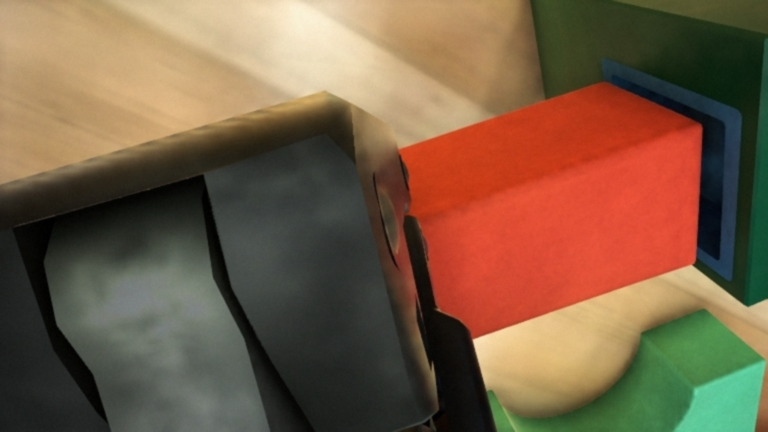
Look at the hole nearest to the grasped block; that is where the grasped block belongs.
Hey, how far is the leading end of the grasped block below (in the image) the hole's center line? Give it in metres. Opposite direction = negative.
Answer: -0.0005
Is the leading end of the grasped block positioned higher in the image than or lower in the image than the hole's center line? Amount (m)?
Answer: 0.0005 m higher
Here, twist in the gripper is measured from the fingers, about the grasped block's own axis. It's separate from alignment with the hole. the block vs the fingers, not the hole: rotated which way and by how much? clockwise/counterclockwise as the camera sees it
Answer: counterclockwise, 2°
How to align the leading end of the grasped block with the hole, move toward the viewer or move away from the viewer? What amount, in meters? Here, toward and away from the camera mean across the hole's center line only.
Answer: 0.0001 m toward
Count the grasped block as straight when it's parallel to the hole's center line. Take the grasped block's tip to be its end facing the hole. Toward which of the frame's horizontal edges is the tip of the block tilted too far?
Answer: Toward the bottom edge
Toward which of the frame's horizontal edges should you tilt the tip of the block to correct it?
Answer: Toward the top edge
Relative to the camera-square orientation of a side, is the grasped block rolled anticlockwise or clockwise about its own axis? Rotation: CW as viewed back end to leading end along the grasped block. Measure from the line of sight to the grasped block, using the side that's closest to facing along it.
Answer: clockwise
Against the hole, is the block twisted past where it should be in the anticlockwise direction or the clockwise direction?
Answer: anticlockwise
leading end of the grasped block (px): [650, 166]
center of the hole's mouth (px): [662, 163]
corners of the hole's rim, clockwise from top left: [611, 73], [725, 121], [719, 263], [620, 191]
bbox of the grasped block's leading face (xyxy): [605, 79, 706, 264]
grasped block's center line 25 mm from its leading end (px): [557, 196]
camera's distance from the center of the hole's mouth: 15.3 cm
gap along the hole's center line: 0.0033 m
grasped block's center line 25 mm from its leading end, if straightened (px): [560, 203]
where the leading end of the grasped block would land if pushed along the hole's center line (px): [661, 162]
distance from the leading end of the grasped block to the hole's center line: 0.0005 m
